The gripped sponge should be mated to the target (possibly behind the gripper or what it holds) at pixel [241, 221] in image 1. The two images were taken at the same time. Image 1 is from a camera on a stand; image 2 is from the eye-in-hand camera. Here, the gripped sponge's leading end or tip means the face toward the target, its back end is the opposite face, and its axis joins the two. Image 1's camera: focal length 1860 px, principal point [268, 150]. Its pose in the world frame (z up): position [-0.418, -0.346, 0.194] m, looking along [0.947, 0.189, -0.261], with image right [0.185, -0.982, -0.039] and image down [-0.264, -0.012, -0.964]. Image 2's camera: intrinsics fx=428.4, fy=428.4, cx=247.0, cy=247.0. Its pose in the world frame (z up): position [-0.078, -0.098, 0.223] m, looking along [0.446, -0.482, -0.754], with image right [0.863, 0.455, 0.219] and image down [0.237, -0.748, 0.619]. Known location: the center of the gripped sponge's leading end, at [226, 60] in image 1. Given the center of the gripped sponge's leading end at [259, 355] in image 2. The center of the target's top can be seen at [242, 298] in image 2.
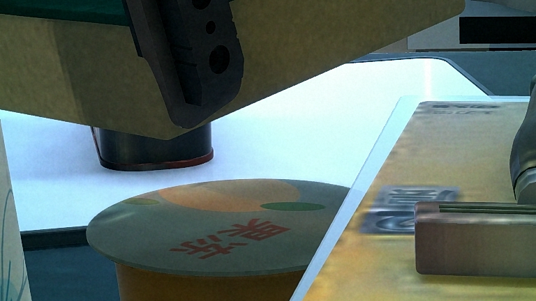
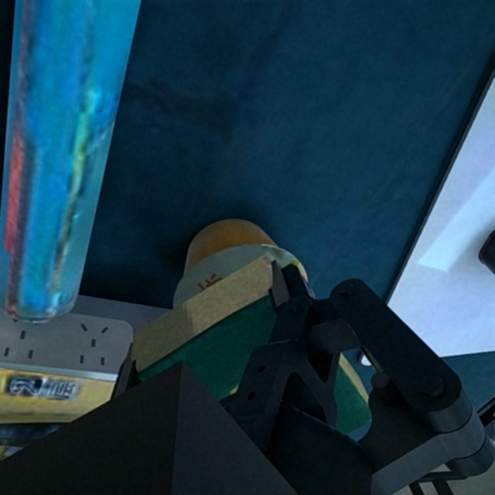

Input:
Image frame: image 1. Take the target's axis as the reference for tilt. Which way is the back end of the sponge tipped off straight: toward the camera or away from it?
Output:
The back end is tipped toward the camera.

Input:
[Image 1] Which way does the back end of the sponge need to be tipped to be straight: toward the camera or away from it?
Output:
The back end needs to be tipped away from the camera.

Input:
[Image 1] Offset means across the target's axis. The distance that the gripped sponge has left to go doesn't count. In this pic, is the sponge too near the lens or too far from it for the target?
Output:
Too near

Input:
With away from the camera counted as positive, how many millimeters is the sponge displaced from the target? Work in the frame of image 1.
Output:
-1.1 mm

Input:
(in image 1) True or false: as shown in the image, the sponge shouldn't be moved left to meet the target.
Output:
True

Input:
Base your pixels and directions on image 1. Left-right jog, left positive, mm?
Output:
-2.0 mm

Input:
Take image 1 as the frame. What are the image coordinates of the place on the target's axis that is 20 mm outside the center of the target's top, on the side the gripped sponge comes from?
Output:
[238, 148]

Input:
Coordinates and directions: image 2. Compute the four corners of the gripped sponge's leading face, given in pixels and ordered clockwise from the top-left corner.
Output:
[133, 330], [264, 249], [358, 375], [255, 432]

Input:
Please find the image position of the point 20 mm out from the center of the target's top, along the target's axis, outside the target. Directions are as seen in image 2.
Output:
[249, 323]

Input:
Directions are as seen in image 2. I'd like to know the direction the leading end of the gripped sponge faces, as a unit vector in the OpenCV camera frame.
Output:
[-0.20, -0.54, 0.82]

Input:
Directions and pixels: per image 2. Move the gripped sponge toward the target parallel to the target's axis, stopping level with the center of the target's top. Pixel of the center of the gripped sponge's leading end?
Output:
[241, 296]

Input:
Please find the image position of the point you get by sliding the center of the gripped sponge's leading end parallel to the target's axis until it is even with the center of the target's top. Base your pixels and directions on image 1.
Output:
[234, 223]
